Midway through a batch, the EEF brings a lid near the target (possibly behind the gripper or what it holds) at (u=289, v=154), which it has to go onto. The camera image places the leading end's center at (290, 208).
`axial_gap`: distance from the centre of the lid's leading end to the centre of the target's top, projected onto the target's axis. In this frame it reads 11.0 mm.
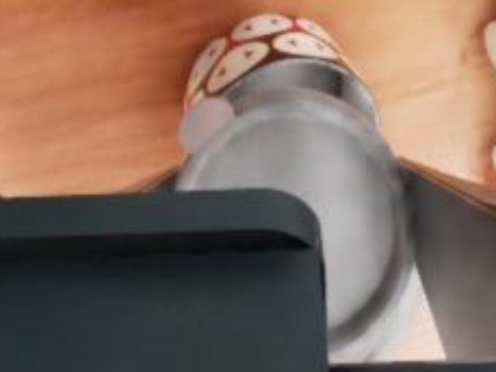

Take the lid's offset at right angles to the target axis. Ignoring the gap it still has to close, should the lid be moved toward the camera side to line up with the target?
Yes

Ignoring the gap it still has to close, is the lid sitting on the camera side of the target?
No

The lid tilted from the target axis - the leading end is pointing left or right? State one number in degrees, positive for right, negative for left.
11

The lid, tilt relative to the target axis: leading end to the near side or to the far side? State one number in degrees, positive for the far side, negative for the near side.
14

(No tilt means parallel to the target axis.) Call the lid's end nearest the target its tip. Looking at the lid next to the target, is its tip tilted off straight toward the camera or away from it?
Its tip is tilted off away from the camera.

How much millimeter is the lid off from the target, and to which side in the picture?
5 mm to the left

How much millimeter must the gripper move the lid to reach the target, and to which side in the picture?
5 mm to the right

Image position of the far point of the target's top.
(315, 237)

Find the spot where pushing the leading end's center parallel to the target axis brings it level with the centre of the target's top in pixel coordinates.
(280, 176)

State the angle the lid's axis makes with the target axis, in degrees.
18°
